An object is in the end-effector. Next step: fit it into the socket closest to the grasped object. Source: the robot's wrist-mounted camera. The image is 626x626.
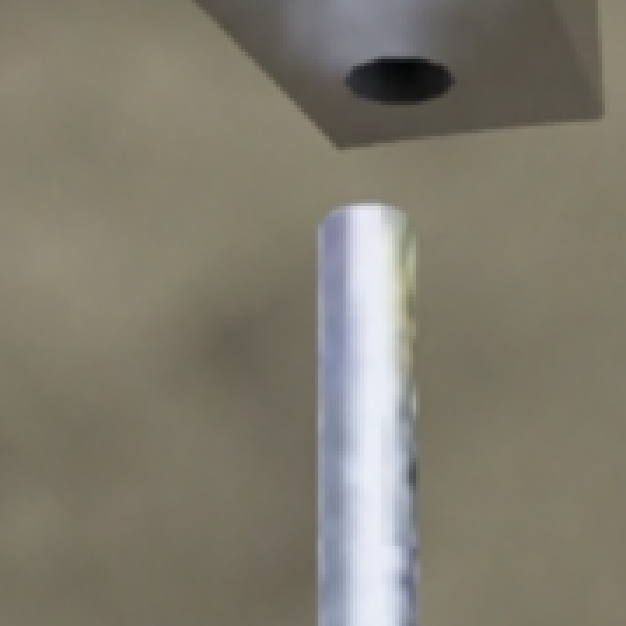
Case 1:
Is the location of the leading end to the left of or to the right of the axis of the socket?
left
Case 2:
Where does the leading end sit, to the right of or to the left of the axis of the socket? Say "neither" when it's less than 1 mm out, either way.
left
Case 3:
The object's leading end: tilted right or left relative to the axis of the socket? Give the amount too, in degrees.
0 degrees
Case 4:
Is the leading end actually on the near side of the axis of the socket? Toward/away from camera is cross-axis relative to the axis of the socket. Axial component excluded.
no
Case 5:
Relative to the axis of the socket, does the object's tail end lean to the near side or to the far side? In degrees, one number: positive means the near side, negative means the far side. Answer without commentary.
-1
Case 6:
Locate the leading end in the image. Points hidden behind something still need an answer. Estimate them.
(366, 218)
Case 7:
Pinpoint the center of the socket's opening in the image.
(399, 81)
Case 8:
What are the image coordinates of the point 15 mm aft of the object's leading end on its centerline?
(367, 434)
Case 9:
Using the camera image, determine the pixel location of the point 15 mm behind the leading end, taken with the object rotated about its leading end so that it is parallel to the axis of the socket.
(368, 434)
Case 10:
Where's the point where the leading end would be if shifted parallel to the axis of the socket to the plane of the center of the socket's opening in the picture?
(365, 107)
